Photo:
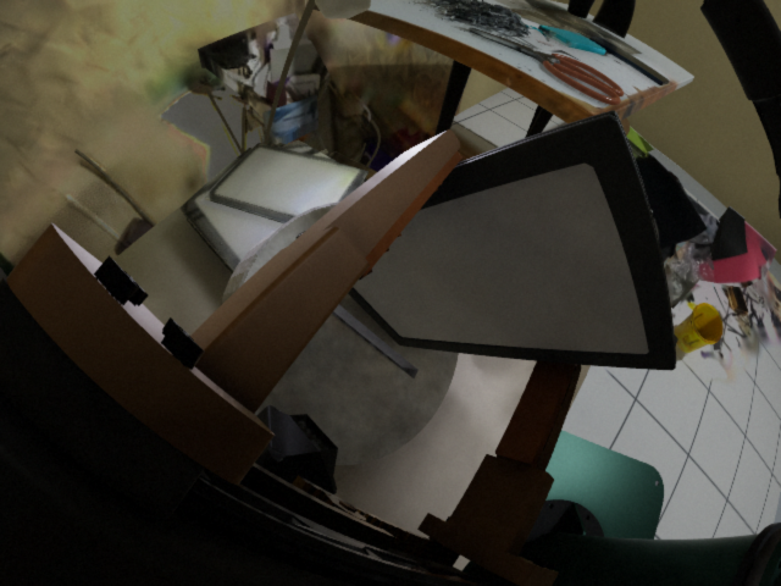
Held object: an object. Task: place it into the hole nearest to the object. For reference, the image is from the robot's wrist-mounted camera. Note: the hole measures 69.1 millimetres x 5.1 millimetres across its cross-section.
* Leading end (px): [352, 294]
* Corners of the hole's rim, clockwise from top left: [313, 282], [418, 370], [413, 378], [306, 292]
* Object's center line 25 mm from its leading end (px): [388, 291]
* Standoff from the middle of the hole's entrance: 5 mm
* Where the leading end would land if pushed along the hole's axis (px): [346, 294]

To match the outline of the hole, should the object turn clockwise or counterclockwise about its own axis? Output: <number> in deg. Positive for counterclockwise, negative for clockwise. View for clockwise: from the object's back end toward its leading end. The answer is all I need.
4

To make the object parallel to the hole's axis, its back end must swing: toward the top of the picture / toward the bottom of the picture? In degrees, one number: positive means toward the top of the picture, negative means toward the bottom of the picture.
0

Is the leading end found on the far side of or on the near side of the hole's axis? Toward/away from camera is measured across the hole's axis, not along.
Near side

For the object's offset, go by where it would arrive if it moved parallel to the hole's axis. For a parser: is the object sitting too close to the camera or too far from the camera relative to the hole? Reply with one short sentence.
It is too close to the camera.
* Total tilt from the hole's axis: 1 degree
